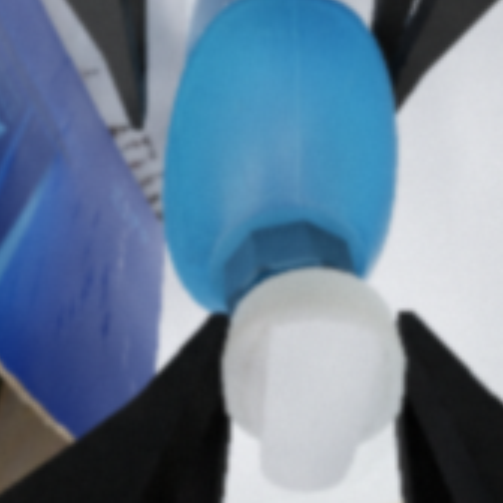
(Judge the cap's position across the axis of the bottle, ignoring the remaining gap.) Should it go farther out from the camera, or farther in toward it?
Farther in toward the camera, 4.3 mm.
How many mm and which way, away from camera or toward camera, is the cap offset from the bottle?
4.3 mm away from the camera.
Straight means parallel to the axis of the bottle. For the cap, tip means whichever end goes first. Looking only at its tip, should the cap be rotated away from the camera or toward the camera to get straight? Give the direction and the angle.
Toward the camera, 15°
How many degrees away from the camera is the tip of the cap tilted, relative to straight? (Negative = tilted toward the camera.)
15°
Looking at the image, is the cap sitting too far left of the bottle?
No
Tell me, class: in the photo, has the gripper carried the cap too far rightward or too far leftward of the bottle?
It has carried it too far rightward.
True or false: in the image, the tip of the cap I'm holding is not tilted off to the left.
True
